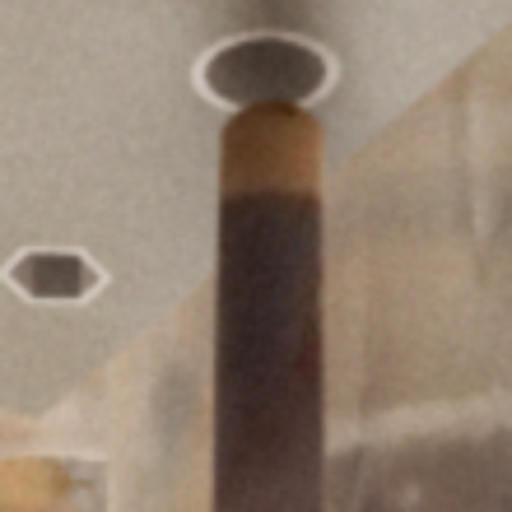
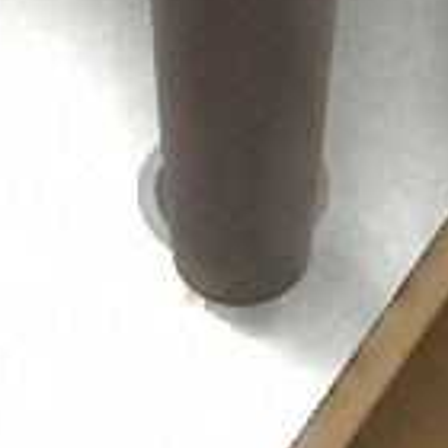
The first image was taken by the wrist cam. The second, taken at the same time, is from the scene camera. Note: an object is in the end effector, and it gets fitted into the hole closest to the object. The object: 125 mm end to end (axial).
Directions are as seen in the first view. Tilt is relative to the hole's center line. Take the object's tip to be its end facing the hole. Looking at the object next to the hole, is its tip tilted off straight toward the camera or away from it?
Its tip is tilted off away from the camera.
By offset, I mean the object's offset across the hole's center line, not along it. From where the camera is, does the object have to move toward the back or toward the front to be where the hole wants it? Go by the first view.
front
